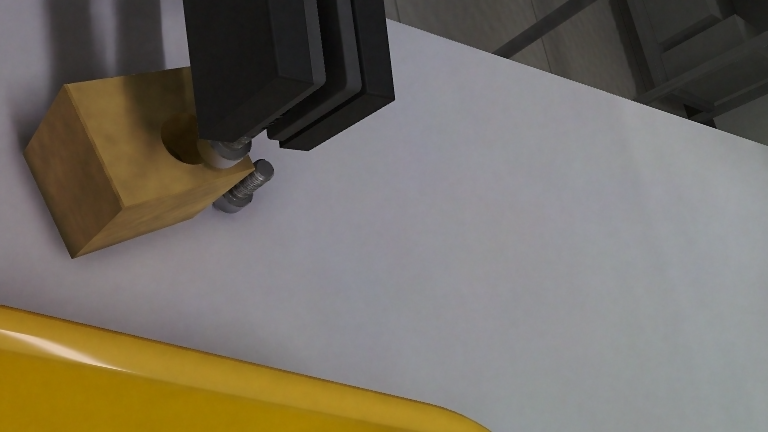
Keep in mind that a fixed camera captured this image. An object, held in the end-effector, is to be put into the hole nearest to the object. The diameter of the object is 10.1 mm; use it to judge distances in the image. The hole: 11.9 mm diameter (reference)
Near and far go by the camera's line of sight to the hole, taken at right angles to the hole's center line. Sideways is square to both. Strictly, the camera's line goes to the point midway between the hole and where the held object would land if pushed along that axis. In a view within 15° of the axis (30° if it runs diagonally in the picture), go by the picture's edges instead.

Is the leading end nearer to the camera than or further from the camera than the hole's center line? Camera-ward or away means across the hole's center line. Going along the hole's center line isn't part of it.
further
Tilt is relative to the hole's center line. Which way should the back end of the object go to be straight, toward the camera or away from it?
Away from the camera, by 4°.
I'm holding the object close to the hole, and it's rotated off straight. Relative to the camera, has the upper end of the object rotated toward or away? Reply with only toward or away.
toward
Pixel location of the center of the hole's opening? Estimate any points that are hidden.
(188, 138)
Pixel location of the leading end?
(217, 146)
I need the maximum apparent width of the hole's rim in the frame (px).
59
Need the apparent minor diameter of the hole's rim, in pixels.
46
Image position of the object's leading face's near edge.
(203, 161)
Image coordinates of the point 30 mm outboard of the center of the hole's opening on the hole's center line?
(258, 68)
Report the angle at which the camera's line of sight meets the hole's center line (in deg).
36
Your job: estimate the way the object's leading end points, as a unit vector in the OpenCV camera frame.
[-0.63, 0.27, 0.73]
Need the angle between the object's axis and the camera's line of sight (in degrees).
34
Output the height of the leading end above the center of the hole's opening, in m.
0.0024
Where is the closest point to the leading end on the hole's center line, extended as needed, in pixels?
(193, 133)
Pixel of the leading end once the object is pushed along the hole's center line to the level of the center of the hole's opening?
(212, 151)
